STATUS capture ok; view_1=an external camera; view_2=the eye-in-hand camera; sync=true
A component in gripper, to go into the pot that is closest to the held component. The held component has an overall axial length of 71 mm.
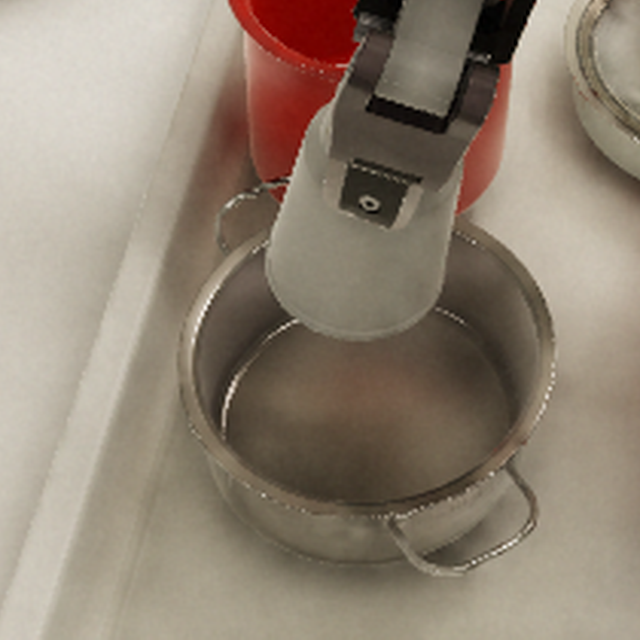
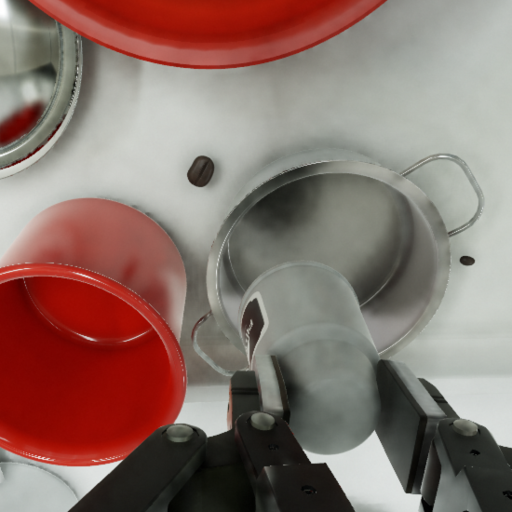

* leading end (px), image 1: x=355, y=263
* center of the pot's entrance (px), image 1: x=370, y=345
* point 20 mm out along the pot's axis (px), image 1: x=371, y=301
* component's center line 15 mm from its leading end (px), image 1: x=364, y=231
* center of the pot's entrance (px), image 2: x=327, y=282
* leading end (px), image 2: x=298, y=318
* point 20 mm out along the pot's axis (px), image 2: x=334, y=306
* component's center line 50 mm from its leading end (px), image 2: x=320, y=381
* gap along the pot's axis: 17.0 mm
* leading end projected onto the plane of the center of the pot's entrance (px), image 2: x=294, y=296
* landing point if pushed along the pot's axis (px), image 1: x=355, y=301

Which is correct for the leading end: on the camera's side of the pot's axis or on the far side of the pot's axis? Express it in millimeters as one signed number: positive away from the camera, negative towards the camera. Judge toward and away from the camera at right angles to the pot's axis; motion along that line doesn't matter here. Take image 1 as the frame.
14.1

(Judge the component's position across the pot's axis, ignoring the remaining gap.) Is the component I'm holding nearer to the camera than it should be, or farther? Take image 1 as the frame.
It's farther than it should be.

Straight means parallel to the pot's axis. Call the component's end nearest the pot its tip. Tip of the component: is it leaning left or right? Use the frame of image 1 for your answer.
Left.

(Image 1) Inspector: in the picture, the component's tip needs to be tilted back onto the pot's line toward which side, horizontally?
Right

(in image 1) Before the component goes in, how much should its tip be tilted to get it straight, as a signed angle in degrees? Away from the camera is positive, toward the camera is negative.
-3°

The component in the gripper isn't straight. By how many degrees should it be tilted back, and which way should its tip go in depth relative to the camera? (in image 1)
3°, tip toward the camera

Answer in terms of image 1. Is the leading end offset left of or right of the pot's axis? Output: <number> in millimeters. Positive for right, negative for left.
-4.2

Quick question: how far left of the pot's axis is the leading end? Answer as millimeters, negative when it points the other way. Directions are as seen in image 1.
4.2

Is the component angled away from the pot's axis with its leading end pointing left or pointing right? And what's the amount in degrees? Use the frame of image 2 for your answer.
left, 4°

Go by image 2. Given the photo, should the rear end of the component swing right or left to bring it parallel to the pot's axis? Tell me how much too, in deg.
left, 4°
